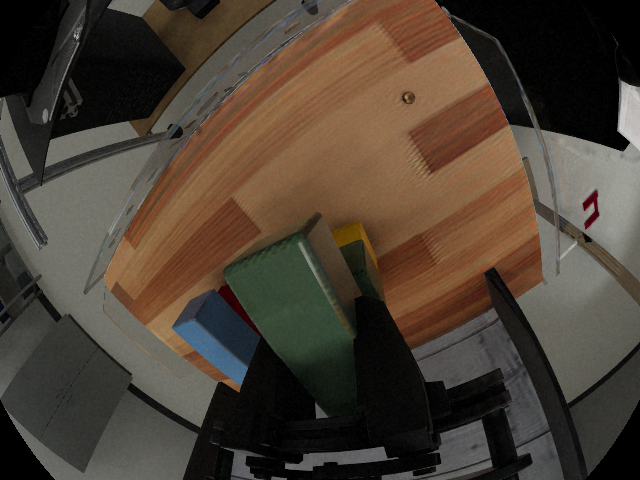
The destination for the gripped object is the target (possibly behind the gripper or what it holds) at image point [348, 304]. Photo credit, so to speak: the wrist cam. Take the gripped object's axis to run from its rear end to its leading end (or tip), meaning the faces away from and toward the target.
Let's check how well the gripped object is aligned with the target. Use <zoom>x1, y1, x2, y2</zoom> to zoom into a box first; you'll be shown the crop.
<zoom>230, 200, 470, 440</zoom>
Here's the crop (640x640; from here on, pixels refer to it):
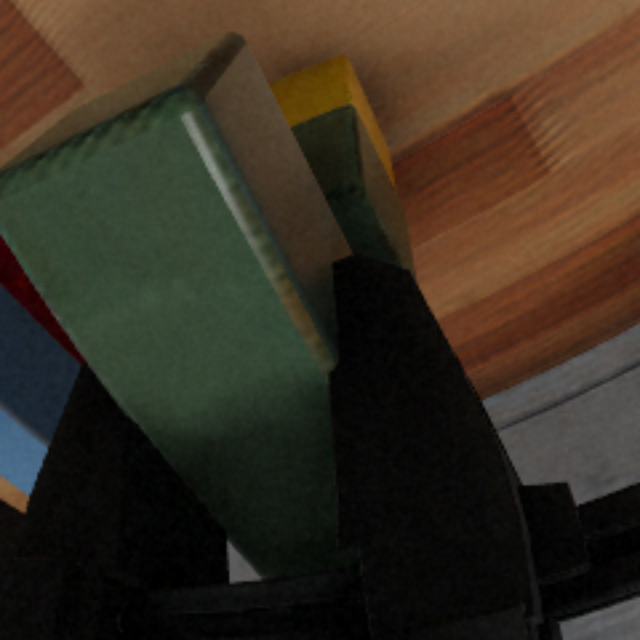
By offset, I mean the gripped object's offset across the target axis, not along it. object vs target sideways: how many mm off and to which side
5.5 mm, left
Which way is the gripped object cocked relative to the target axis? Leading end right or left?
right
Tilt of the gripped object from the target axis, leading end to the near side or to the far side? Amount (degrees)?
far side, 10.7°
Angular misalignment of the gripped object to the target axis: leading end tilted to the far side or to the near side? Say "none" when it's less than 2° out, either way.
far side
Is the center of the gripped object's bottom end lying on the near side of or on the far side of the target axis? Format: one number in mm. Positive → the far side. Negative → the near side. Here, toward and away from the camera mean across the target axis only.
-0.4
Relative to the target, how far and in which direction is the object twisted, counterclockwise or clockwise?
It's twisted 2.8° clockwise.
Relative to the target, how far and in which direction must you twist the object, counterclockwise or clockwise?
Twist it 2.8° counterclockwise.
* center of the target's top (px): (317, 277)
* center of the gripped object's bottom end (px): (283, 311)
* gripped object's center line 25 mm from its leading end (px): (260, 419)
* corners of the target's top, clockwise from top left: (197, 250), (358, 181), (429, 300), (283, 353)
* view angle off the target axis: 43.2°
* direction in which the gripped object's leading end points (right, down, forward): [0.17, -0.30, 0.94]
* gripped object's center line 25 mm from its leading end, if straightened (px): (275, 441)
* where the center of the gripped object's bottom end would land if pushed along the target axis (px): (284, 275)
